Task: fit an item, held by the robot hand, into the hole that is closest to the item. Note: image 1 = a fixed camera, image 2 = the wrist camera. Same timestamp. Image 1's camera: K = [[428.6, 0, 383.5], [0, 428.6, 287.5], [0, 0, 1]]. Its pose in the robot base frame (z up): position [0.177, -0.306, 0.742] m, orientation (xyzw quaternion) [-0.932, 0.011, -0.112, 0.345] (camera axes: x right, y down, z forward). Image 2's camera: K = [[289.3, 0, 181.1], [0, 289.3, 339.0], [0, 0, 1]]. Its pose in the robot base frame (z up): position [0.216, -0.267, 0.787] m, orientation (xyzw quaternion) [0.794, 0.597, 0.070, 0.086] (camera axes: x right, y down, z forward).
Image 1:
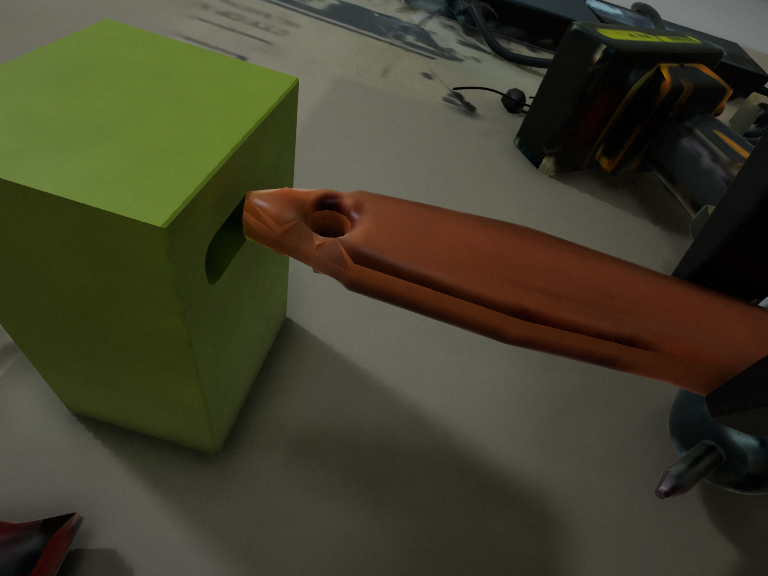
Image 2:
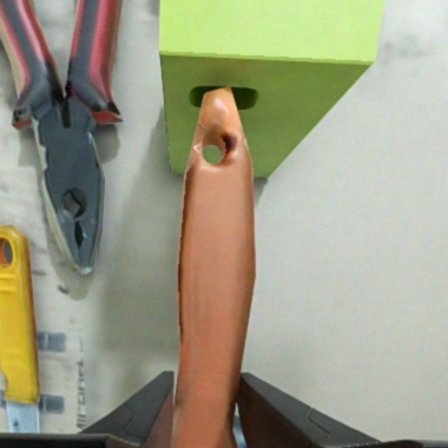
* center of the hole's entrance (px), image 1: (232, 236)
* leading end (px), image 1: (242, 204)
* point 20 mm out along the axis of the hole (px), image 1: (322, 263)
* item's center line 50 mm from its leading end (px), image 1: (492, 279)
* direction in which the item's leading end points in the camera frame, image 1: [-0.96, -0.29, 0.00]
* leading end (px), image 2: (222, 89)
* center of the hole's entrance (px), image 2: (223, 98)
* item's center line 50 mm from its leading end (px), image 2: (212, 261)
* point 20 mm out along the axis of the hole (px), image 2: (219, 164)
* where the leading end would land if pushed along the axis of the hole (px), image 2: (223, 76)
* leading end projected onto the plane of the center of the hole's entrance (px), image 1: (225, 199)

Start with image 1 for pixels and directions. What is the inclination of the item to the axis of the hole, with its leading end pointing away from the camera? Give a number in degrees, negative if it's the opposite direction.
0

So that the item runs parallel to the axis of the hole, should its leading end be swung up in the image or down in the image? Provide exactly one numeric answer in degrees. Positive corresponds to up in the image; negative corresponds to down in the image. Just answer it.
0

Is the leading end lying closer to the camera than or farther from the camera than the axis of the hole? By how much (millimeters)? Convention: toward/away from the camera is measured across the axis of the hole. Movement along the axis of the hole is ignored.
closer, 8.9 mm

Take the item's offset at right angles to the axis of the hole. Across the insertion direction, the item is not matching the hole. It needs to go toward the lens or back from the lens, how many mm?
Back from the lens, 8.9 mm.

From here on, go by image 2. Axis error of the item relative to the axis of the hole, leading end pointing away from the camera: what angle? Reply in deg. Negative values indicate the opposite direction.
1

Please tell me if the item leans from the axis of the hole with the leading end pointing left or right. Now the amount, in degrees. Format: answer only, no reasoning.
0°
